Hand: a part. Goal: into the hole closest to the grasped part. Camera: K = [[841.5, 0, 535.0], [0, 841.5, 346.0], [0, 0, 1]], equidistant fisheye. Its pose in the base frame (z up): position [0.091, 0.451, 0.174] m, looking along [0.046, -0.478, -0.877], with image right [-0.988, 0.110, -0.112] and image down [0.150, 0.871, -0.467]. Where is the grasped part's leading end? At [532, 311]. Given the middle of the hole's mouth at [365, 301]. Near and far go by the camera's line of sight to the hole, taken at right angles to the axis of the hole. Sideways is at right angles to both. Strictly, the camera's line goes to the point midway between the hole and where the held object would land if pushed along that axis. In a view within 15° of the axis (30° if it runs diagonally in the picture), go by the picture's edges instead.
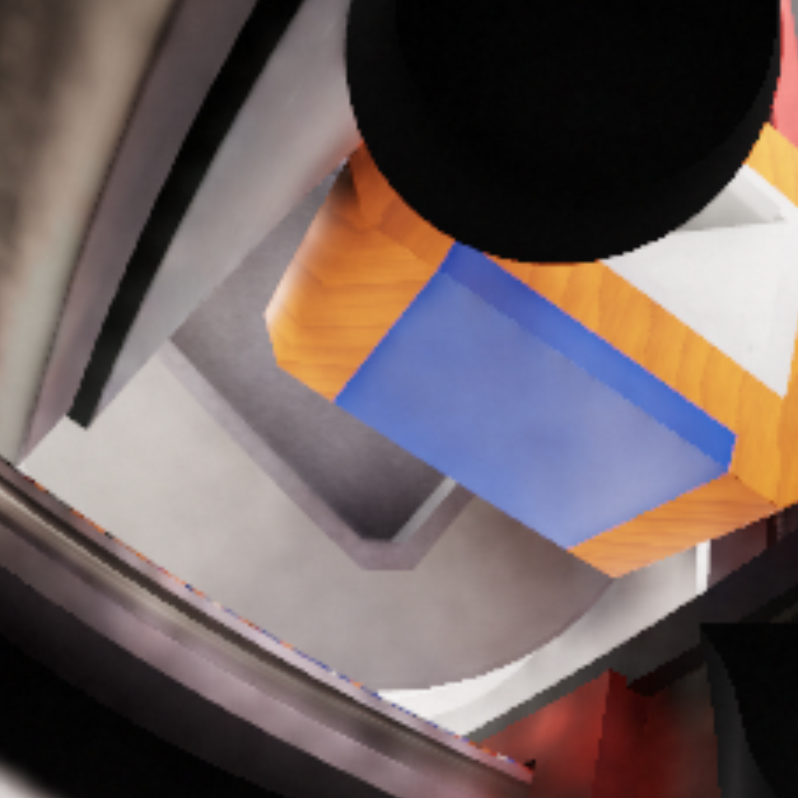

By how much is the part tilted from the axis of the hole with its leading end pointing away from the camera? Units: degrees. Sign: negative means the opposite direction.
+3

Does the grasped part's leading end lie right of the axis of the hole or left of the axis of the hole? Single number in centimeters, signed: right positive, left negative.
+2.1

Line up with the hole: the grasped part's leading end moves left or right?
left

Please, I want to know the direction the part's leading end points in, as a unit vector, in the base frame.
[0.59, -0.04, -0.81]

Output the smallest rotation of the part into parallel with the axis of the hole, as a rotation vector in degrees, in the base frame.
[2, -2, 1]

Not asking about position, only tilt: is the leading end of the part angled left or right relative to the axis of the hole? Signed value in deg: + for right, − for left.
0

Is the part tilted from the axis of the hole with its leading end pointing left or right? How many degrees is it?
0 degrees

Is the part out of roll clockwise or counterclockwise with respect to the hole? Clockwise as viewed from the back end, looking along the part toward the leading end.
counterclockwise

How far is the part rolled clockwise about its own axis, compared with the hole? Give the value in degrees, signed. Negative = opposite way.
-14
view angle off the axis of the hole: 39 degrees
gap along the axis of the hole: 2.4 cm
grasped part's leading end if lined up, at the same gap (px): [428, 218]
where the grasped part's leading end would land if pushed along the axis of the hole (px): [456, 382]
